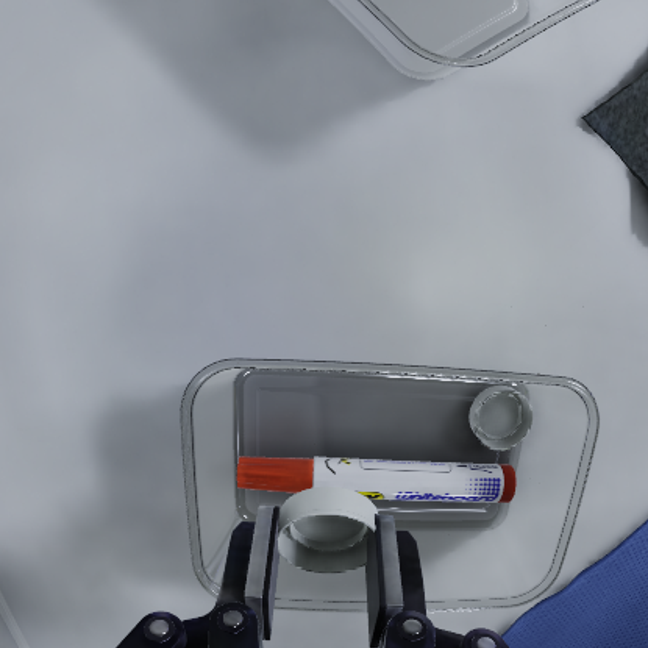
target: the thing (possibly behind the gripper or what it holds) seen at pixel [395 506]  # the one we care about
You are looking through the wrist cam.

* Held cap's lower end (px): [328, 518]
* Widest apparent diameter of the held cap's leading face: 99 px
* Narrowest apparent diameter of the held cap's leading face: 61 px
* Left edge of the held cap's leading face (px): [280, 522]
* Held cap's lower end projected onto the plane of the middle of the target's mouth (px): [327, 475]
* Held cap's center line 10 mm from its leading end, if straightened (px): [329, 535]

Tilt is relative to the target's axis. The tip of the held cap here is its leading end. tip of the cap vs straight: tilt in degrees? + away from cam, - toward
-21°

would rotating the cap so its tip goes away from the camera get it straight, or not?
yes

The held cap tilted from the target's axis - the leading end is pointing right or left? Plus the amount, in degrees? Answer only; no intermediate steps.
5° right

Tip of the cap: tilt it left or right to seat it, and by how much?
Left by 5°

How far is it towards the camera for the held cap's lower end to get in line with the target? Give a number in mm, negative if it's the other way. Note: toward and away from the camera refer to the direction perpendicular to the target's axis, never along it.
-18

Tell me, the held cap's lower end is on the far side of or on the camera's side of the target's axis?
Camera's side
